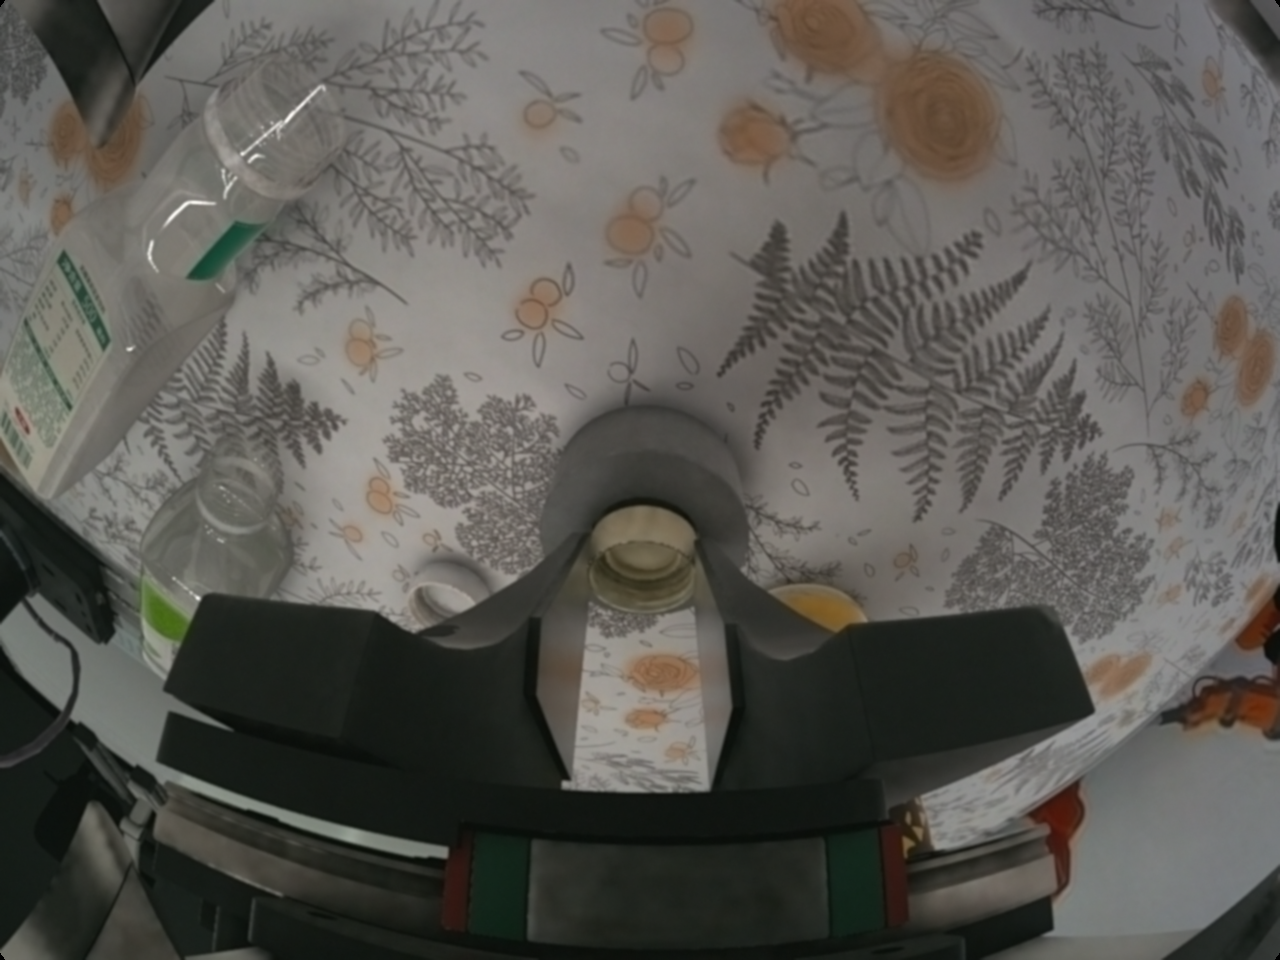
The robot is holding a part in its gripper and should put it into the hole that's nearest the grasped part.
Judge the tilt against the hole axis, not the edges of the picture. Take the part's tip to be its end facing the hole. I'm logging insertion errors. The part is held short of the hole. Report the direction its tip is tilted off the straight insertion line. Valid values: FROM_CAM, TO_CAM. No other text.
TO_CAM
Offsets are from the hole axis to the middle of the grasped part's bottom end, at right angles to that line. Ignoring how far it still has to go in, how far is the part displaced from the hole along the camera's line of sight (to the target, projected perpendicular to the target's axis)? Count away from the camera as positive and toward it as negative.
-3.0 mm
